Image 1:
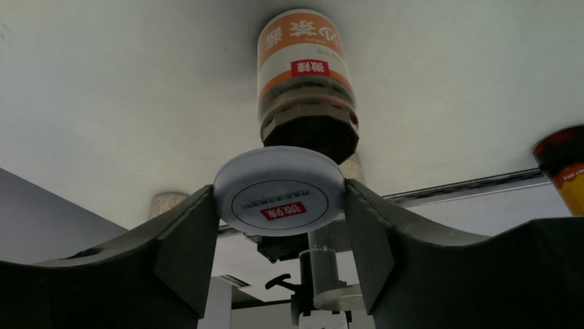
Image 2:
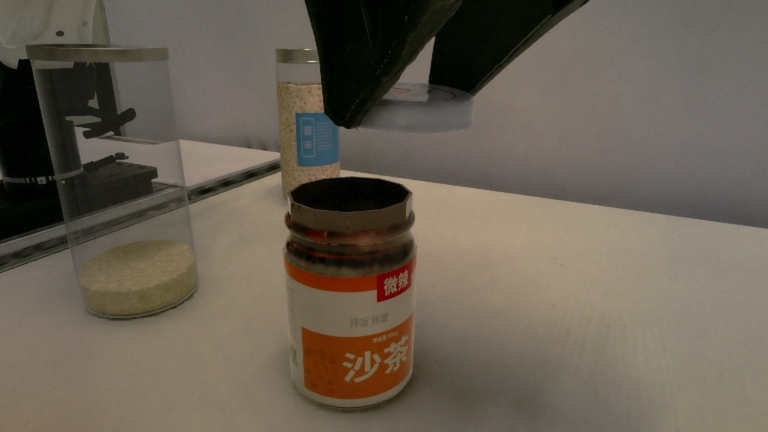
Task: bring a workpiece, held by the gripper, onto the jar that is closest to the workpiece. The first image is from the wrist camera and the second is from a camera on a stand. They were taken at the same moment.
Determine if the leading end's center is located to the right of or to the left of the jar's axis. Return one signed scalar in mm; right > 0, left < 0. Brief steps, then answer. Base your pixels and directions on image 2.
Leading end at [400, 116], jar at [350, 192]
Gap along the axis ≈ 32.9 mm
Pushed straight on, it lands at [398, 189]
Its miss has a component of 48.8 px right
Scale that way ≈ 2.21 px/mm
Offset = 48.8 / 2.21 = 22.1 mm
Answer: 22.1

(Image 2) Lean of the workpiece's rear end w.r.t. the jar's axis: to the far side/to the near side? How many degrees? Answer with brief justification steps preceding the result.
If it were straight, the workpiece would be seen about 82° from end-on
It's seen about 79° from end-on
Its rear end leans 82 - 79 = 3° to the near side, so its leading end points to the far side
Answer: near side, 3°

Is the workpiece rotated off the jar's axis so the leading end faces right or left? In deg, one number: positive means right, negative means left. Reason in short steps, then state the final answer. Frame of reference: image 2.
Leading end at [400, 116]
10 mm back along its center line: [402, 93]
If it were straight, that would be at [401, 93]
The difference has a component of 1.3 px right
At about 2.34 px/mm, that's 1.3 / 2.34 = 0.6 mm
Its rear end leans asin(0.6 / 10) = 3° that way, so its leading end points left
Answer: -3

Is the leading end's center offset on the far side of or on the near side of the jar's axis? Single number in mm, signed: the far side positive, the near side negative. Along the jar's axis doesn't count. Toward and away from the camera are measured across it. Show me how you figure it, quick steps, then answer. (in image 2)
Image 2: leading end at [400, 116], jar at [350, 192]
Image 1: leading end at [279, 188], jar at [310, 147]
Let g be the gap along the axis, d the offset away from image 2's camera, and s the offset to the right in image 2
s ≈ 22.1 mm
In image 2 it looks 32.5 mm out along the axis: 0.96 g + 0.29 d - 0.02 s = 32.5
In image 1 it looks -17.2 mm across the axis (right is positive): -0.8 d - 0.61 s = -17.2
Solving: g = 32.9 mm, d = 4.6 mm
Answer: 4.6

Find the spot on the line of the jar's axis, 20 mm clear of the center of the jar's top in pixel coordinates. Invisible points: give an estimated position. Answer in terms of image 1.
[314, 177]

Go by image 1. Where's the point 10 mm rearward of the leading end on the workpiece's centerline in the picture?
[280, 206]

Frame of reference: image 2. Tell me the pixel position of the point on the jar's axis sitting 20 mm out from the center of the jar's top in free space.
[349, 148]

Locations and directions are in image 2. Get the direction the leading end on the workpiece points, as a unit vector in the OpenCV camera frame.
[-0.07, 0.92, 0.38]

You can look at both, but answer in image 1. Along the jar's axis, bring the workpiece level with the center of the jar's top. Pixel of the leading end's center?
[277, 135]

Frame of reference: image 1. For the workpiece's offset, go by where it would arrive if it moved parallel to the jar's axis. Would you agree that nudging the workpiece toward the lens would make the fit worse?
Yes
